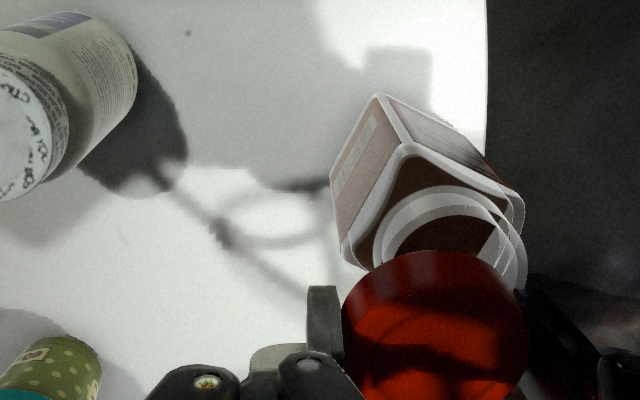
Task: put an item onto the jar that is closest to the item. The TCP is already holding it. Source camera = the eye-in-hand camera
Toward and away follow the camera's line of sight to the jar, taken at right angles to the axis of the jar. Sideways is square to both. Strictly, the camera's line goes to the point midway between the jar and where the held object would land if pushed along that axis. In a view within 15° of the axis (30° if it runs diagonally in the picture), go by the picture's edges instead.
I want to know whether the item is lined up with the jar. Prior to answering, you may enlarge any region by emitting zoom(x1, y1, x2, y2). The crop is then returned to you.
zoom(230, 10, 620, 400)
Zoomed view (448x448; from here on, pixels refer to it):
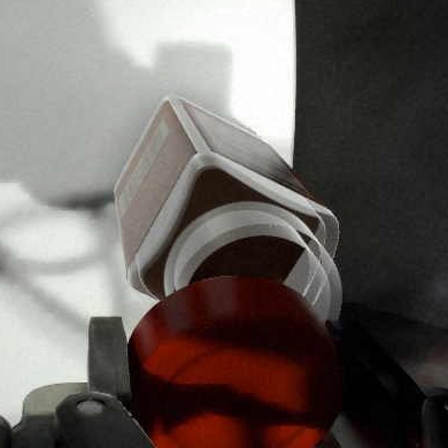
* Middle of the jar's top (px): [257, 305]
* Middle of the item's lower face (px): [226, 359]
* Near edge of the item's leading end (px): [191, 282]
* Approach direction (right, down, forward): [-0.03, -0.35, 0.94]
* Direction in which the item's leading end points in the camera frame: [-0.03, -0.50, 0.86]
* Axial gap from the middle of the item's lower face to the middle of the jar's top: 0.0078 m
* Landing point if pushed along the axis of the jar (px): [219, 341]

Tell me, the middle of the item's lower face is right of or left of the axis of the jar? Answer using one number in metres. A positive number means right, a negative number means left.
-0.0108

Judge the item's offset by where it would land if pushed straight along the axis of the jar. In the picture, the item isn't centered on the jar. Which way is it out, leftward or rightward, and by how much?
Leftward, 10.8 mm

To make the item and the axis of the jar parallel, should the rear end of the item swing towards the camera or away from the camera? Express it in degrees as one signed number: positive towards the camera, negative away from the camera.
+9

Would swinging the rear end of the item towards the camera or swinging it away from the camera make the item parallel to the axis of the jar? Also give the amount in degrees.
9 deg towards

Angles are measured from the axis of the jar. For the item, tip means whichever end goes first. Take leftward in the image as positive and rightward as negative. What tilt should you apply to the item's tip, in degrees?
4°

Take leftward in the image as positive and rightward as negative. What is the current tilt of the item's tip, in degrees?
-4°

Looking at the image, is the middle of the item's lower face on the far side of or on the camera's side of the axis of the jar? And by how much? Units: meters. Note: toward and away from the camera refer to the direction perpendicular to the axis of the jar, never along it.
0.0052 m to the far side
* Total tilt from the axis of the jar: 10 deg
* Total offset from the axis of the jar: 0.0119 m
